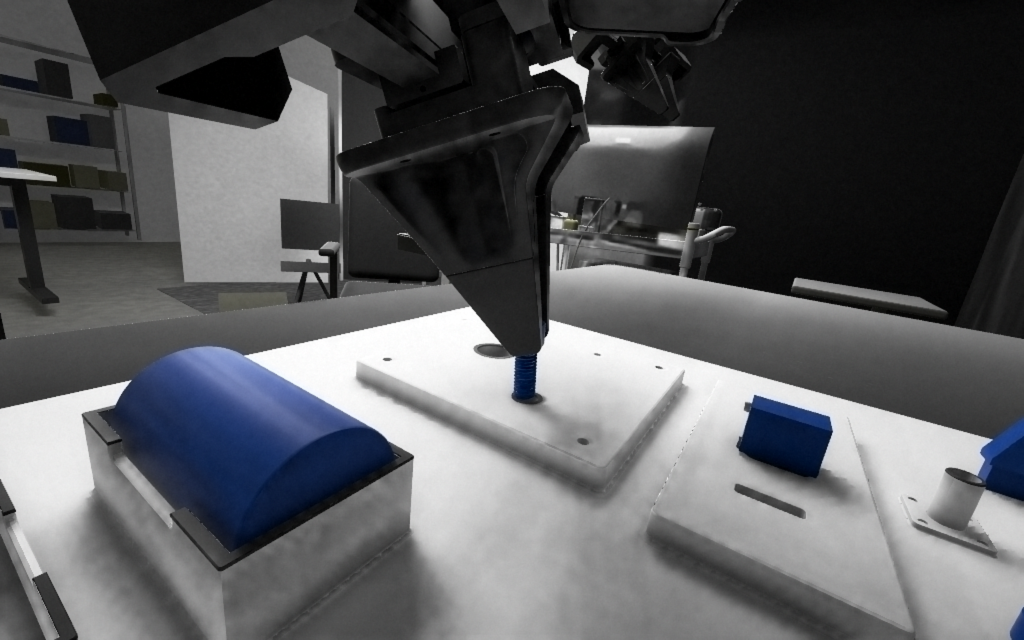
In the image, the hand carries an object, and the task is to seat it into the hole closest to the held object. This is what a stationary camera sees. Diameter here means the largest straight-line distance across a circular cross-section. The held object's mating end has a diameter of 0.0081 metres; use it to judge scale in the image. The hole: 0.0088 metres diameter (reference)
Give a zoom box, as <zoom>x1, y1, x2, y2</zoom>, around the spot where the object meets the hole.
<zoom>480, 340, 580, 440</zoom>
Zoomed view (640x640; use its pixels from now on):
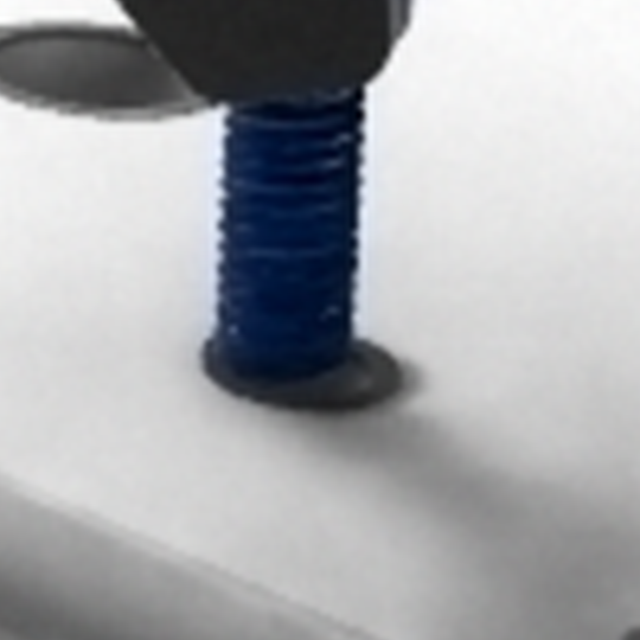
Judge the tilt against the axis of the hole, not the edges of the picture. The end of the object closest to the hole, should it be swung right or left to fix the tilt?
It should be swung left.
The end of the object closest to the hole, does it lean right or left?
It leans right.
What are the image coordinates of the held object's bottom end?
[283, 352]
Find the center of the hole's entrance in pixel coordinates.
[299, 364]
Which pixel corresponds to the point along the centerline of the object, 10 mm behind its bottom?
[290, 192]
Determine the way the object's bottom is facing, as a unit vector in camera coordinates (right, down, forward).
[-0.03, 0.96, 0.27]
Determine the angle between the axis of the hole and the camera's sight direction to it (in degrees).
65
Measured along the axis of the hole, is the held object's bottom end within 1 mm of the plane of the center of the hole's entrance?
Yes
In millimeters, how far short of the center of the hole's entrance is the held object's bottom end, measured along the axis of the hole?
0.9 mm
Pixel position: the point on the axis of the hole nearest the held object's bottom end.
[301, 349]
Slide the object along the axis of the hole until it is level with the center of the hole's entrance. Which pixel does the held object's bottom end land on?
[281, 367]
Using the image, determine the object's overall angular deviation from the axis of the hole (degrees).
5
